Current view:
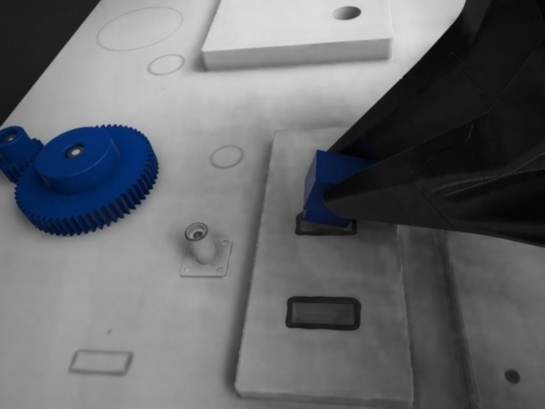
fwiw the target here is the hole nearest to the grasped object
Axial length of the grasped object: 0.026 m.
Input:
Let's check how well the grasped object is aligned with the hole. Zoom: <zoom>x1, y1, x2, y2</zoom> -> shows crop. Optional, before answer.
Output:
<zoom>260, 130, 380, 250</zoom>
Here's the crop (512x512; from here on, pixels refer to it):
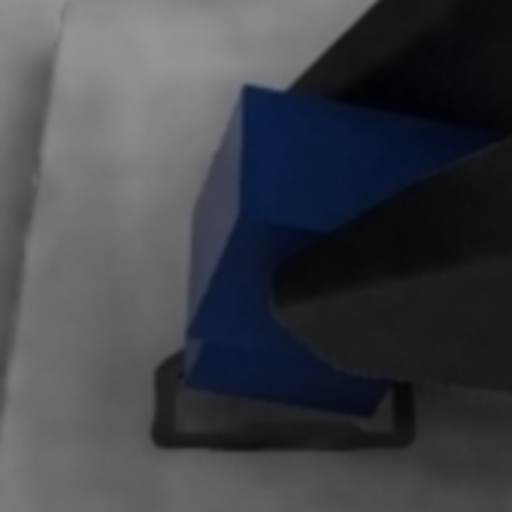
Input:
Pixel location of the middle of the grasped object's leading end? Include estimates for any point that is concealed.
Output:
(278, 362)
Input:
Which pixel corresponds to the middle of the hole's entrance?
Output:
(283, 386)
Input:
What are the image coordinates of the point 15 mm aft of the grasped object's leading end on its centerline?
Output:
(331, 261)
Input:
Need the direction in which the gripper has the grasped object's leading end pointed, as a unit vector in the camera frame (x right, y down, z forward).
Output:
[-0.18, 0.54, 0.82]
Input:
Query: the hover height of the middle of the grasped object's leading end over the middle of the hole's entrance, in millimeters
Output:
3
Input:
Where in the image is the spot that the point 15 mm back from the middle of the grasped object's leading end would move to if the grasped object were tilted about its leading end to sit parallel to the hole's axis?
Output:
(270, 240)
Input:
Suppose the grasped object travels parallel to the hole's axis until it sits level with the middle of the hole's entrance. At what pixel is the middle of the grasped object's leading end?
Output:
(280, 386)
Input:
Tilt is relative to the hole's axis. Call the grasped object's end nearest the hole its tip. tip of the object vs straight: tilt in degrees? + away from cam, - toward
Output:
+8°
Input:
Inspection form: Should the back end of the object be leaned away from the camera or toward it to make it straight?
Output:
The back end should be leaned 8° away from the camera.
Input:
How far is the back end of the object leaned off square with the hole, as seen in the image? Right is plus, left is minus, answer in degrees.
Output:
18°
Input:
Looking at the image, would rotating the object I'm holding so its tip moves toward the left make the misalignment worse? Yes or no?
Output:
Yes
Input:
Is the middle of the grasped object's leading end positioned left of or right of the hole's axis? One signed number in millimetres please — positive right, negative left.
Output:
0
